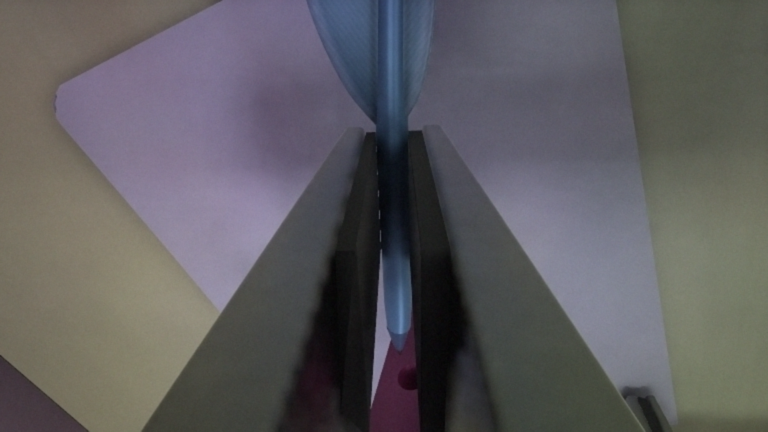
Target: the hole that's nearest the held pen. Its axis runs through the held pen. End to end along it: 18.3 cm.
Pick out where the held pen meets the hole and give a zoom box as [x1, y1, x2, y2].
[330, 250, 500, 420]
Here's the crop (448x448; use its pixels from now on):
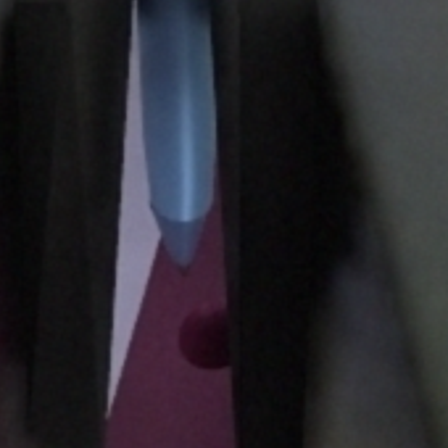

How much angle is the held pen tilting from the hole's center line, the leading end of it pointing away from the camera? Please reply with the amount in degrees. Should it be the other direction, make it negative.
-1

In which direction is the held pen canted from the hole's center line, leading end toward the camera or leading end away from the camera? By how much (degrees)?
toward, 1°

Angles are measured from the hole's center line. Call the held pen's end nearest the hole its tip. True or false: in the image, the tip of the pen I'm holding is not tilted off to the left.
False

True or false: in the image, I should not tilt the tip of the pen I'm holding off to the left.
True

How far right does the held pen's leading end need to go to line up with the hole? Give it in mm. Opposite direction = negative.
1.1

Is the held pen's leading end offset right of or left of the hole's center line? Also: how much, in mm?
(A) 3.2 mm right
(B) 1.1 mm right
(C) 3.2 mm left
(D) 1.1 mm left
D

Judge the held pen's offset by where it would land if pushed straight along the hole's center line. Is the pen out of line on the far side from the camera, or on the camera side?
On the far side from the camera, 0.7 mm.

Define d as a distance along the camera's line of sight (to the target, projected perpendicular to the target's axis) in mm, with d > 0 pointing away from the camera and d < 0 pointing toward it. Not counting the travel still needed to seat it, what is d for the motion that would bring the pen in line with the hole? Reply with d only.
-0.7

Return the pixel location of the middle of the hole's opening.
(220, 331)

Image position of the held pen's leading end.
(183, 275)

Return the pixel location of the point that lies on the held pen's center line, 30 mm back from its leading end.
(170, 7)

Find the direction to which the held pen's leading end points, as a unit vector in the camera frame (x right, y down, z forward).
[0.06, 0.91, 0.41]

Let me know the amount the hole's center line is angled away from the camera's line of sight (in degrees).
41°

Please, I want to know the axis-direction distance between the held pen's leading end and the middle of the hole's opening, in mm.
8.5 mm

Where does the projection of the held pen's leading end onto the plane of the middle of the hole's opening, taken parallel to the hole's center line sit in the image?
(208, 330)
